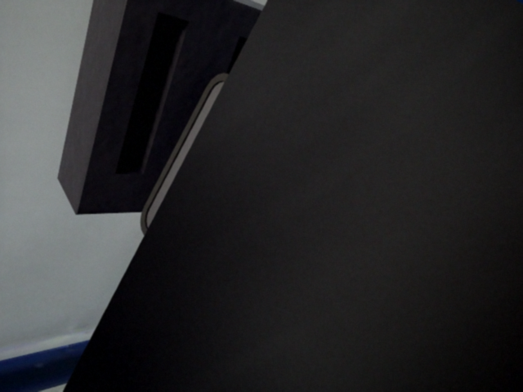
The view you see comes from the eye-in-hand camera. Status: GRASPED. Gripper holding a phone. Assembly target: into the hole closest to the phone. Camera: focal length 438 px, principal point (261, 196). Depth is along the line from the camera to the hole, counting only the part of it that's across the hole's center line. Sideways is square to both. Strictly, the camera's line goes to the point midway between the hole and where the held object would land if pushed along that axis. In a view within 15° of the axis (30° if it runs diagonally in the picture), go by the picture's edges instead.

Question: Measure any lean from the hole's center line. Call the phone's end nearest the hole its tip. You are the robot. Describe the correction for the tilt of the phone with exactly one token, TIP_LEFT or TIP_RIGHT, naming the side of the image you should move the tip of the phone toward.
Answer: TIP_RIGHT
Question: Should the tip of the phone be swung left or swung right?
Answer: It should be swung right.
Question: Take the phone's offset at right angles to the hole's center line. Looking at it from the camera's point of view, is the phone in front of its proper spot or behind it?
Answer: behind
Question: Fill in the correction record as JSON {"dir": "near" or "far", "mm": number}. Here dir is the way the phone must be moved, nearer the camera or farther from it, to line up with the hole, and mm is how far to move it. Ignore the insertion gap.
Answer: {"dir": "near", "mm": 6.0}
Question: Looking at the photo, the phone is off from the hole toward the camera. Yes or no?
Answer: No
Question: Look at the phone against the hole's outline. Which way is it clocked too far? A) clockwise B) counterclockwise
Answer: A
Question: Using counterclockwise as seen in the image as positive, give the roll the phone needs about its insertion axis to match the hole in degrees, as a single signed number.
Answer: 14
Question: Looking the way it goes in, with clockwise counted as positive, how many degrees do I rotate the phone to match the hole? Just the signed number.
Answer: -14
